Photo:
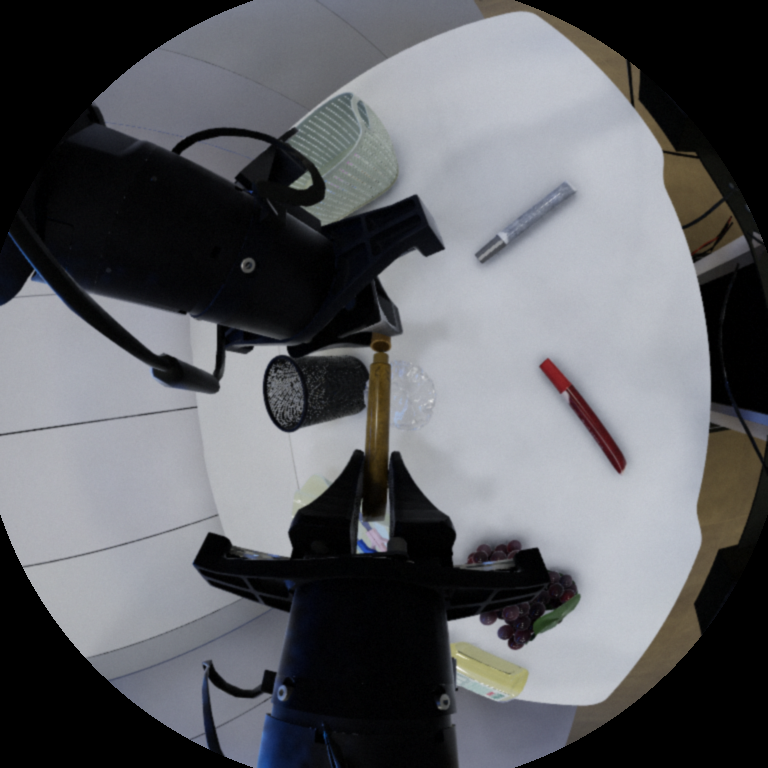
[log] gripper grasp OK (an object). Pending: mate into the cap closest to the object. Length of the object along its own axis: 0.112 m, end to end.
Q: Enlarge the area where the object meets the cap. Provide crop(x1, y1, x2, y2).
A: crop(330, 310, 430, 410)
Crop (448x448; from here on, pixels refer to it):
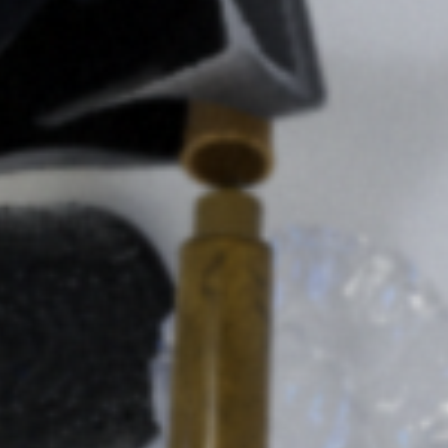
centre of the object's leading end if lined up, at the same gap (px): (227, 176)
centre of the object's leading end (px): (230, 175)
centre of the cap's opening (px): (228, 163)
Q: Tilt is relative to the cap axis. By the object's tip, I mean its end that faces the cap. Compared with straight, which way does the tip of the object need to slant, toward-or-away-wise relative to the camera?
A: Away from the camera
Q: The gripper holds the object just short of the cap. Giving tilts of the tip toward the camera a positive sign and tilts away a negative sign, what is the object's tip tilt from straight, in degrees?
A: +7.4°
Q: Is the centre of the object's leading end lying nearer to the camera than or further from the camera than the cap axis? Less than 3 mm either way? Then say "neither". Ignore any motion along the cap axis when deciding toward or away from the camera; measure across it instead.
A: neither
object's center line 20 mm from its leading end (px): (225, 294)
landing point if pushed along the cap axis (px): (231, 162)
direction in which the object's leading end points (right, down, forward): [0.04, -0.92, 0.38]
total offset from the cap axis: 0.6 mm
